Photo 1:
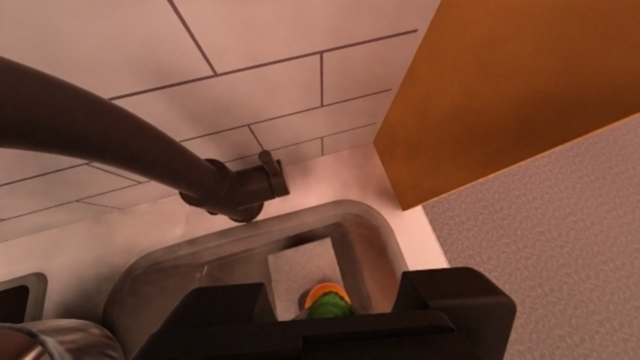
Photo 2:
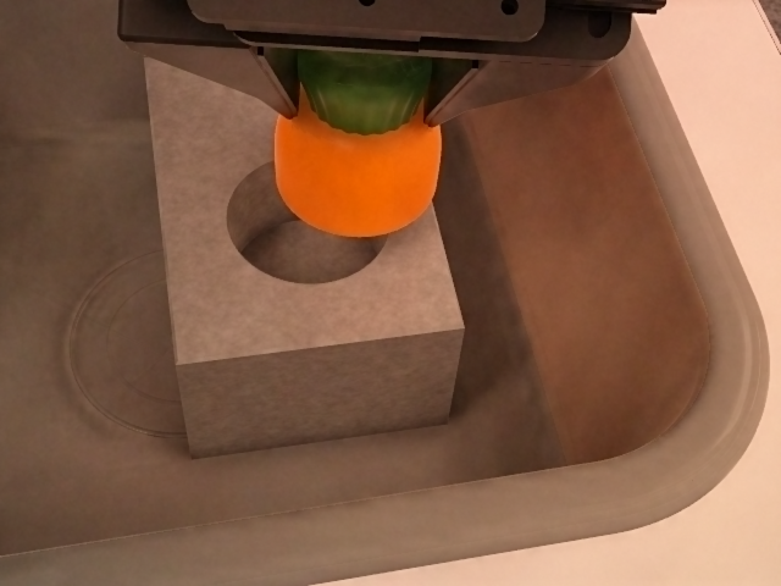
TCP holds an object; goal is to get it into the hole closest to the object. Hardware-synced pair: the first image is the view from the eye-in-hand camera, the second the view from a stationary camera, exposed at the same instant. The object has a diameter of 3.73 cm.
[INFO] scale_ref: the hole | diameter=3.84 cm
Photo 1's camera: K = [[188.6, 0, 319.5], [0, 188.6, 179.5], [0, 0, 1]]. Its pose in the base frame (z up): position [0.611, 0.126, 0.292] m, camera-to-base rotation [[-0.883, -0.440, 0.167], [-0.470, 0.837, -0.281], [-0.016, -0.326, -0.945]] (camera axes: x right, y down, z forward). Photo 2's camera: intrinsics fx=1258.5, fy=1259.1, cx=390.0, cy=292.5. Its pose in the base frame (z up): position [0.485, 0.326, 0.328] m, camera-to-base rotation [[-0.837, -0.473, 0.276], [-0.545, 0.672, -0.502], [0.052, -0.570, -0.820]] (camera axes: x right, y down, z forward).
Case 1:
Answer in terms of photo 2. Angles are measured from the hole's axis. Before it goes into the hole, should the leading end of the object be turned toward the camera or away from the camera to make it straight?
away

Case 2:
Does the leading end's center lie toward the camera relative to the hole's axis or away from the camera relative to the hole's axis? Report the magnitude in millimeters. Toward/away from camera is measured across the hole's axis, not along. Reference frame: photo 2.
Away, 5 mm
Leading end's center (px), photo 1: [328, 306]
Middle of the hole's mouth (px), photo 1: [316, 311]
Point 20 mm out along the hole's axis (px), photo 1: [315, 319]
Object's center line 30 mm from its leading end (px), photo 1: [328, 315]
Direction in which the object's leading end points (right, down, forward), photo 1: [0.02, 0.41, 0.91]
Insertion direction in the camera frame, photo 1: [0.02, 0.33, 0.95]
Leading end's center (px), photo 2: [356, 179]
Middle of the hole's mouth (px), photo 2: [308, 216]
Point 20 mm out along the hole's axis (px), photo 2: [308, 160]
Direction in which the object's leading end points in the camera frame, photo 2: [-0.05, 0.64, 0.76]
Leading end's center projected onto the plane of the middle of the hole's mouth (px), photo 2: [355, 202]
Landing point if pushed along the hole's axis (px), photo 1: [327, 304]

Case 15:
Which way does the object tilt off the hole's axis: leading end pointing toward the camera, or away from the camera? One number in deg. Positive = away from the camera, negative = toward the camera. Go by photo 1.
5

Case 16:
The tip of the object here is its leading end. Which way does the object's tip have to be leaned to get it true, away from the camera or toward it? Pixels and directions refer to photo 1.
Toward
